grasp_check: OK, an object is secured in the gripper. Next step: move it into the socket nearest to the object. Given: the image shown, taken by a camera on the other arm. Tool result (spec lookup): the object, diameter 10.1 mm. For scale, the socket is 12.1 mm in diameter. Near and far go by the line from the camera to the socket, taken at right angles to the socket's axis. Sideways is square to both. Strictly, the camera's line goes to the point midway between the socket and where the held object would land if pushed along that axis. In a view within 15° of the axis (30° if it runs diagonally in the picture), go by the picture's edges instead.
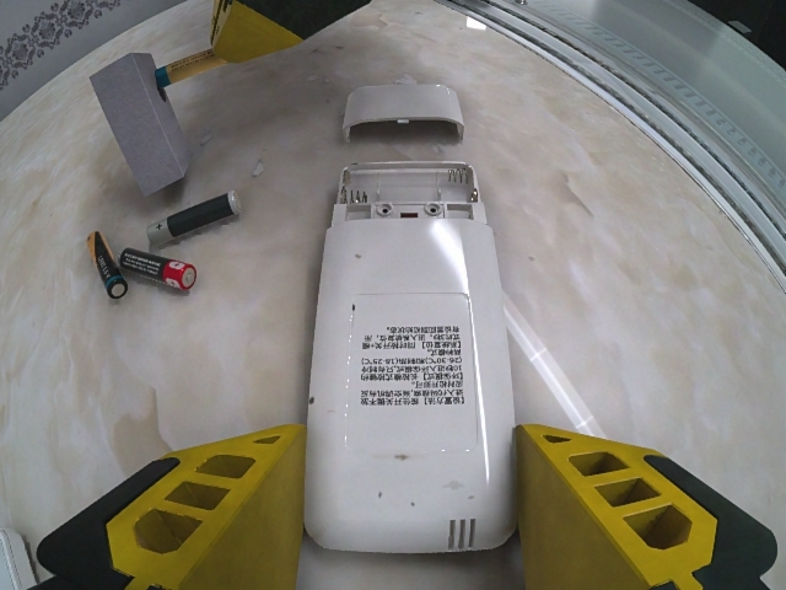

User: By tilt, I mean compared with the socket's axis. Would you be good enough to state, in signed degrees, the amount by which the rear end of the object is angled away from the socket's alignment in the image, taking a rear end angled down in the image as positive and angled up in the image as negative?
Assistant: +4°
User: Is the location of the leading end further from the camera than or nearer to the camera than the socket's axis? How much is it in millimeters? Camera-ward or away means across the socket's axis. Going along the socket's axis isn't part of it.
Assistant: Hard to tell from this view: probably between 7.0 mm nearer and 5.0 mm further. I'd look again from closer, or from another side.
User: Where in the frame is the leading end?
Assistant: x=156, y=79
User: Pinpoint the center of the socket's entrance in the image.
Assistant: x=161, y=91
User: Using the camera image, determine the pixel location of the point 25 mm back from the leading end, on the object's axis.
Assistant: x=206, y=60
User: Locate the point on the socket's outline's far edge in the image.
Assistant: x=163, y=89
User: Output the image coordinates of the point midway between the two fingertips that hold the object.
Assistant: x=223, y=55
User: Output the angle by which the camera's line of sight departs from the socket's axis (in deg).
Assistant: 78°
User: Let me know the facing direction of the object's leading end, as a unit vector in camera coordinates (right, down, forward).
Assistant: [-0.91, 0.36, -0.23]
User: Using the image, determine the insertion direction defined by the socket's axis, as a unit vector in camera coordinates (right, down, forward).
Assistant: [-0.91, 0.39, -0.15]
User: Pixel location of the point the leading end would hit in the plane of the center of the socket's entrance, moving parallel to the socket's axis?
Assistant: x=155, y=80
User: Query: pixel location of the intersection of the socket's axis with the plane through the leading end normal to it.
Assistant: x=162, y=90
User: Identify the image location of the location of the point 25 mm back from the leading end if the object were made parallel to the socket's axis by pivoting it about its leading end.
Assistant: x=205, y=56
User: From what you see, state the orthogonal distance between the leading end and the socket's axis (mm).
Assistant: 6.8 mm
